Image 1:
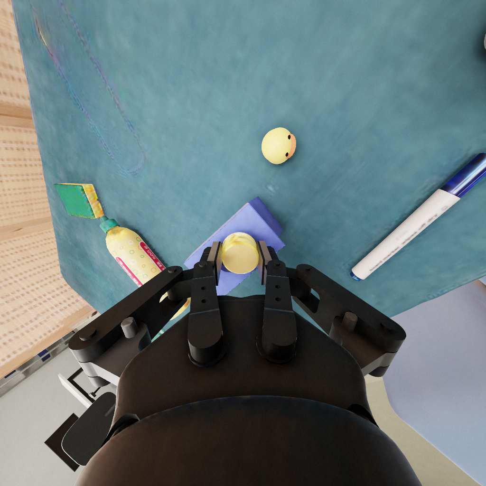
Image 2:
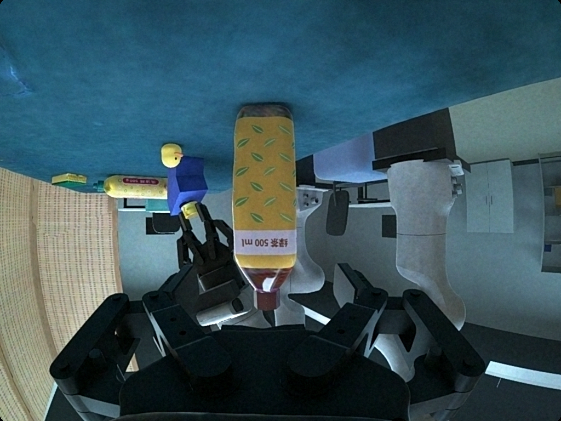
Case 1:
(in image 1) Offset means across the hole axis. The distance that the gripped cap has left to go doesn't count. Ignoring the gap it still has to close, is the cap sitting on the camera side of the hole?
Yes
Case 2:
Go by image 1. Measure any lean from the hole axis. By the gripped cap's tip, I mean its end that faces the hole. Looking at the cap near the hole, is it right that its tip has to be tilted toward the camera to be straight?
No
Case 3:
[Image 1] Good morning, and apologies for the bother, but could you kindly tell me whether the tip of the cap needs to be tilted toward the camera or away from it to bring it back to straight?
Away
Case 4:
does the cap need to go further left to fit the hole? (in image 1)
yes
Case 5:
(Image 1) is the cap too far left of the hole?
no
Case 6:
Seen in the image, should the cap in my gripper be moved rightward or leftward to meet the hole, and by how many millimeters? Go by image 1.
Leftward, 8 mm
